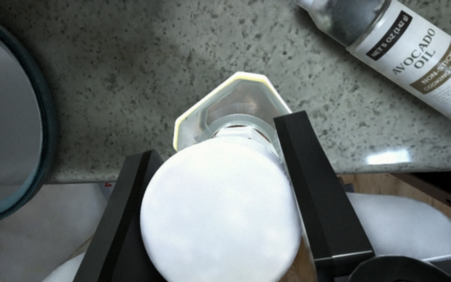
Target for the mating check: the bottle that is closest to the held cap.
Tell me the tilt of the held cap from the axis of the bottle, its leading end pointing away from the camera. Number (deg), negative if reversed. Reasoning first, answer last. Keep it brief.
Leading end at (231,196)
20 mm back along its center line: (218,221)
If it were straight, that would be at (224,235)
The difference has a component of 12.6 px toward the camera
At about 4.96 px/mm, that's 12.6 / 4.96 = 2.5 mm
Its back end leans asin(2.5 / 20) = 7° that way, so its leading end points away from the camera
=> 7
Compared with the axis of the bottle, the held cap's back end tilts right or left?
left
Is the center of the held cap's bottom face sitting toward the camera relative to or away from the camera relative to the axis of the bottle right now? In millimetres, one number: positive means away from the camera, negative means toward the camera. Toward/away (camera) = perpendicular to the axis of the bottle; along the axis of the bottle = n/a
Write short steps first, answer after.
Leading end at (231,196), bottle at (236,175)
Gap along the axis ≈ 9.0 mm
Pushed straight on, it lands at (233,185)
Its miss has a component of 9.7 px away from the camera
Scale that way ≈ 3.29 px/mm
Offset = 9.7 / 3.29 = 2.9 mm
=> 2.9
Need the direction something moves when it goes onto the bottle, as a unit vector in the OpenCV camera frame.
[0.09, -0.16, 0.98]
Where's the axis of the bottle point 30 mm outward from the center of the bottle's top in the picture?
(228,223)
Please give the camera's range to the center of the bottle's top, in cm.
7.9 cm
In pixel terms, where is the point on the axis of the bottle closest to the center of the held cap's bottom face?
(234,186)
